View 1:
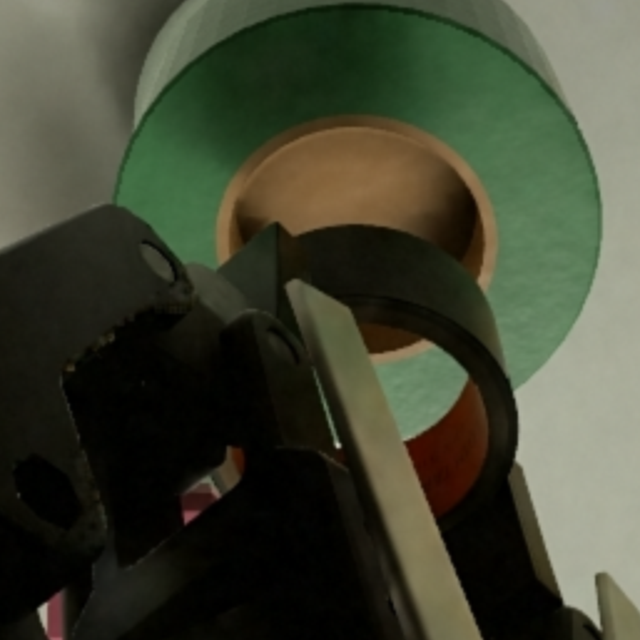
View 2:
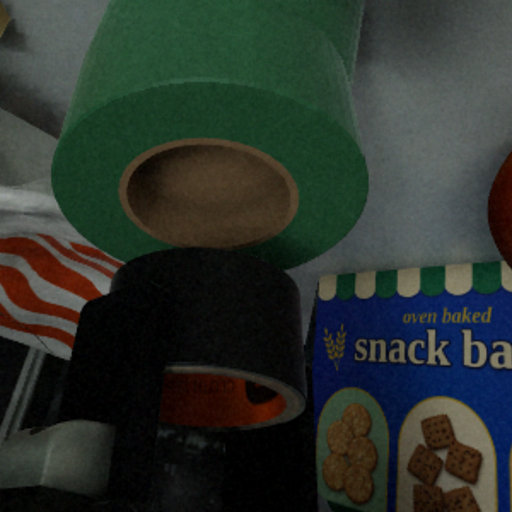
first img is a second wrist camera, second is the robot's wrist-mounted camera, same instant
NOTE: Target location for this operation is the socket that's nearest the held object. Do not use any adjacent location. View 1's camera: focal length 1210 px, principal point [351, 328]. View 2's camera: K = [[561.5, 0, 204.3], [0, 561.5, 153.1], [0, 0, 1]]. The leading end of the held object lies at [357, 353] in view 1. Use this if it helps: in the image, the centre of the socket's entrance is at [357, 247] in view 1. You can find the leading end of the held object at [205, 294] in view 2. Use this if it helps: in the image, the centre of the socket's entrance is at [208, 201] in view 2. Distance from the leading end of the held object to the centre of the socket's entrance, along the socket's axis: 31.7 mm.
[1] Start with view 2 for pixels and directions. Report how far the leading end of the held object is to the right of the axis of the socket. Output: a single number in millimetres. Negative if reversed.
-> 0.2

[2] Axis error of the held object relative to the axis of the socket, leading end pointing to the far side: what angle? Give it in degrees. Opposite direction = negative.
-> -3

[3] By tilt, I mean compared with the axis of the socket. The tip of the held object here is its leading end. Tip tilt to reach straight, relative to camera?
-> 3° away from the camera.

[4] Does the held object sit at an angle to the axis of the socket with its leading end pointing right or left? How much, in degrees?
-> 0°

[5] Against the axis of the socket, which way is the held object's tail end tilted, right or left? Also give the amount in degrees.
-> 0°

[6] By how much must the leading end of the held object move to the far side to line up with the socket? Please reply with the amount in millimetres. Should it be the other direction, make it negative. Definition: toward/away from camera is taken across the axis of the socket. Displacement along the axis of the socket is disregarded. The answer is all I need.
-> 3.0

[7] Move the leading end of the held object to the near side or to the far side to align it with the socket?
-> far side
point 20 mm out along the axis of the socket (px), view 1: [358, 301]
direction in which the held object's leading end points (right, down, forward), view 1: [-0.01, -0.48, 0.88]
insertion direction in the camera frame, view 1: [-0.01, -0.52, 0.85]
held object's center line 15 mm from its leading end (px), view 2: [202, 355]
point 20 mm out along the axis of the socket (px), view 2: [205, 260]
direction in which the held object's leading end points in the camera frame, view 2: [0.05, -0.76, 0.65]
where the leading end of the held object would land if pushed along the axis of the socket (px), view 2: [209, 194]
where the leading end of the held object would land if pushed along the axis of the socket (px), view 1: [355, 261]
